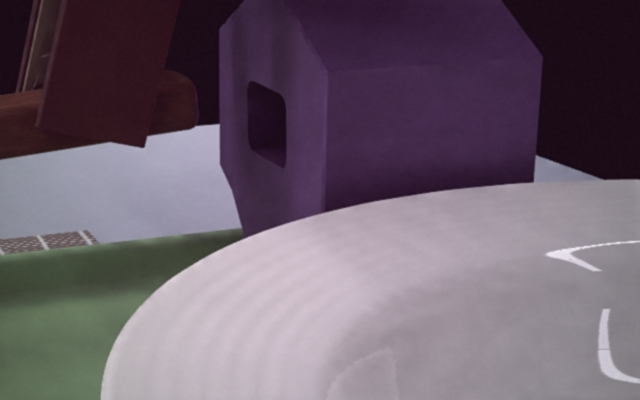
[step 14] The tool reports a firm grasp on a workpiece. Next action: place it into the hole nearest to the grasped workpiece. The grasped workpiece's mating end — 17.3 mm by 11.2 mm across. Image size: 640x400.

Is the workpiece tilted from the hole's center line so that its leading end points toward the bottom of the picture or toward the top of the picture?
up
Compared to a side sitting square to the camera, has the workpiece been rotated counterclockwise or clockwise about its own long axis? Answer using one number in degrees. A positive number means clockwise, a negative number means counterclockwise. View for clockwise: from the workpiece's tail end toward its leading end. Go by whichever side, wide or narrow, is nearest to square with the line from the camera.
15
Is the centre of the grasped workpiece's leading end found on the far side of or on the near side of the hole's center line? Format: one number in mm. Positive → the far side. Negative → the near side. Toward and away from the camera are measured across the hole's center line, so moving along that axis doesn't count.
7.1
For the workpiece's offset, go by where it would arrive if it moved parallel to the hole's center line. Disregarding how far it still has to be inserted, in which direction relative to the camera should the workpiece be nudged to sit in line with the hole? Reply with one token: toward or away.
toward
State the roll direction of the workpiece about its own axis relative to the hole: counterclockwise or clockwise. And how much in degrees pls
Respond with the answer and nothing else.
clockwise, 1°
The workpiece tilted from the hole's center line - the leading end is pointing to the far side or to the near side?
near side
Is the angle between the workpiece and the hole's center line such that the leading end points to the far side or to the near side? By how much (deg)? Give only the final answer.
near side, 3°
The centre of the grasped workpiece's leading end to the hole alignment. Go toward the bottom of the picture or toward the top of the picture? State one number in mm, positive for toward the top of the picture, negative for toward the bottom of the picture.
-7.5
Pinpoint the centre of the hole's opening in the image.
[266, 123]
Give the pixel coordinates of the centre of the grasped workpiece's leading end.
[192, 96]
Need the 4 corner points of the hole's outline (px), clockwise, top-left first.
[247, 78], [287, 97], [286, 171], [247, 147]
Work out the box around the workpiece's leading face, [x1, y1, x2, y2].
[181, 71, 203, 122]
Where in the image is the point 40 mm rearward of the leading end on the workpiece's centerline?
[19, 125]
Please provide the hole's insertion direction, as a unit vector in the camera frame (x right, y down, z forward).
[0.90, -0.11, 0.42]
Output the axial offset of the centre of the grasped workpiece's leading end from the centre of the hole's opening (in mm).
14.9 mm
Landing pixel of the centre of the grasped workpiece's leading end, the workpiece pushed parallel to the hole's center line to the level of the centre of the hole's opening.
[252, 92]
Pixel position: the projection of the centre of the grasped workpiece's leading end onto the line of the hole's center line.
[206, 128]
